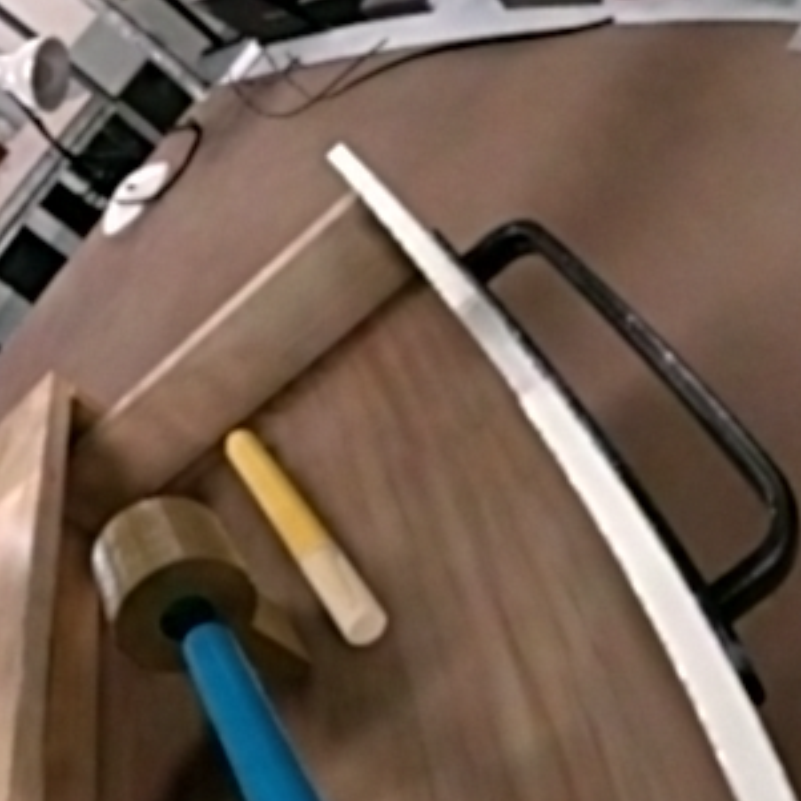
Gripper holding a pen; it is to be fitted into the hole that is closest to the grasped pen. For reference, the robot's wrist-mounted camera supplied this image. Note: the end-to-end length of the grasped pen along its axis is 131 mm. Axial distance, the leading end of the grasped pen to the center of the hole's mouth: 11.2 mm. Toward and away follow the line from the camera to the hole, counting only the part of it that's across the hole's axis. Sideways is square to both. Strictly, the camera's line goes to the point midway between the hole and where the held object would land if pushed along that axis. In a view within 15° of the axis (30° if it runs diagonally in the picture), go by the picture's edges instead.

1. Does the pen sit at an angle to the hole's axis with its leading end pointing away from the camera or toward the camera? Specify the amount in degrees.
away, 7 deg
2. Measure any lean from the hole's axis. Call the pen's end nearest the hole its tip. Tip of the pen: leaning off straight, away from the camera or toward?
Away
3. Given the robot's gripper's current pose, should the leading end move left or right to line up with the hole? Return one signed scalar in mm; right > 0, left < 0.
-2.4
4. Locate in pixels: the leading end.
(204, 639)
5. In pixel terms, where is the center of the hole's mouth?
(187, 618)
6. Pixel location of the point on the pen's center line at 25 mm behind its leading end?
(229, 690)
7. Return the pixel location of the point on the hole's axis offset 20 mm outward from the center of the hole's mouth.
(205, 661)
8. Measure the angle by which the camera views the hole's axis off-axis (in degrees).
43 deg
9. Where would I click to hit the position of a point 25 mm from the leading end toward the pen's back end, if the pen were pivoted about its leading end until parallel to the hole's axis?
(230, 697)
